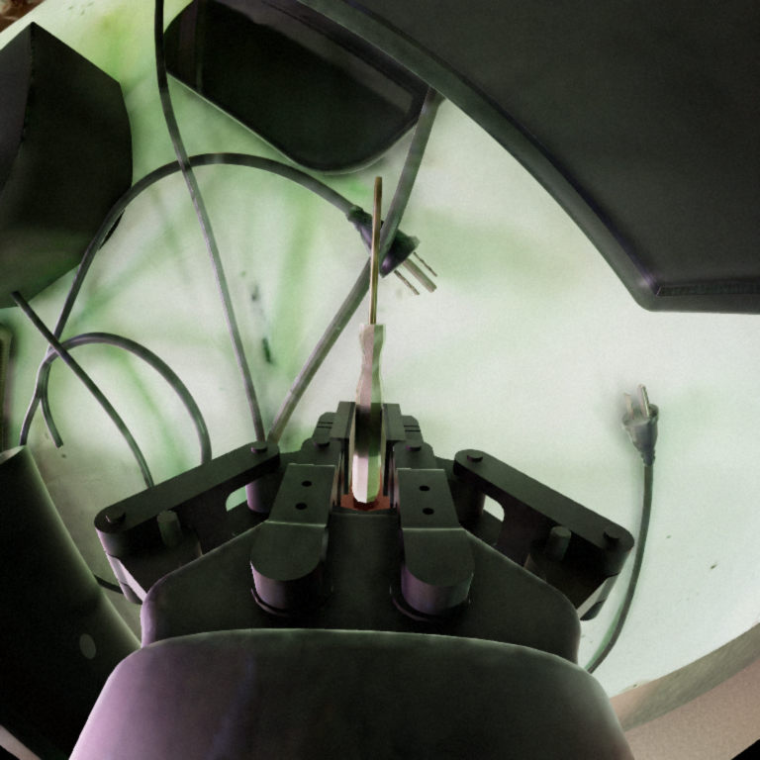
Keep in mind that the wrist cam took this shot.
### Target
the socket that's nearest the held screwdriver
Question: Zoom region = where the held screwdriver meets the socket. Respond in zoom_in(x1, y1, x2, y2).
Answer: zoom_in(270, 400, 420, 550)
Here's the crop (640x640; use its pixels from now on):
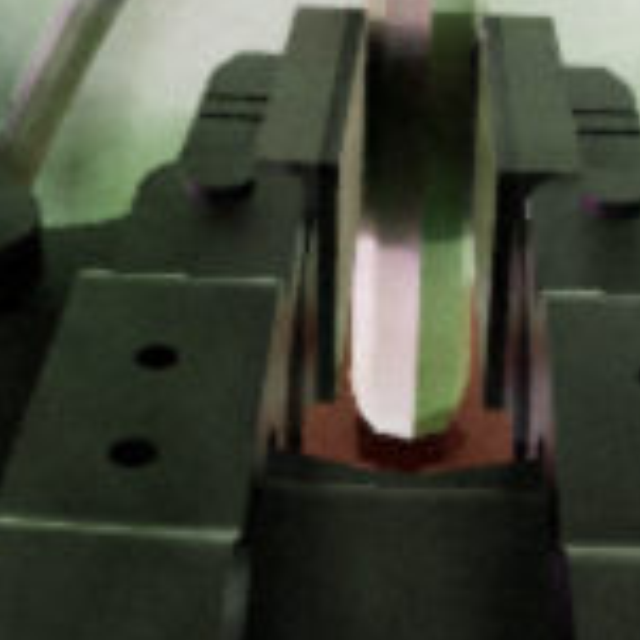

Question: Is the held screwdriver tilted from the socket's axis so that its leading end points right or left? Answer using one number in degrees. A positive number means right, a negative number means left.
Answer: 0

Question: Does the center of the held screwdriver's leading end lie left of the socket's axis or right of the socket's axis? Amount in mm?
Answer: 0 mm

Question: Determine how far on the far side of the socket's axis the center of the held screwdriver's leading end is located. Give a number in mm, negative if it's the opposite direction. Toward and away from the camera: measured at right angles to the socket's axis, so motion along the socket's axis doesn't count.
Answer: 0

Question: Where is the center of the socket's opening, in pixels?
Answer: [404, 438]

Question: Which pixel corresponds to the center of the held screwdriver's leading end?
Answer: [408, 411]

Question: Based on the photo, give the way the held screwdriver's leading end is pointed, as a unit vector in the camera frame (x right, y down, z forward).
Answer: [-0.04, 0.97, 0.24]

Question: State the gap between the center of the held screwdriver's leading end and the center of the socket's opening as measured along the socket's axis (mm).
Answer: 3 mm

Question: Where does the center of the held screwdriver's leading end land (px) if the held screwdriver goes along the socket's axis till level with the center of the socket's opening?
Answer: [407, 437]
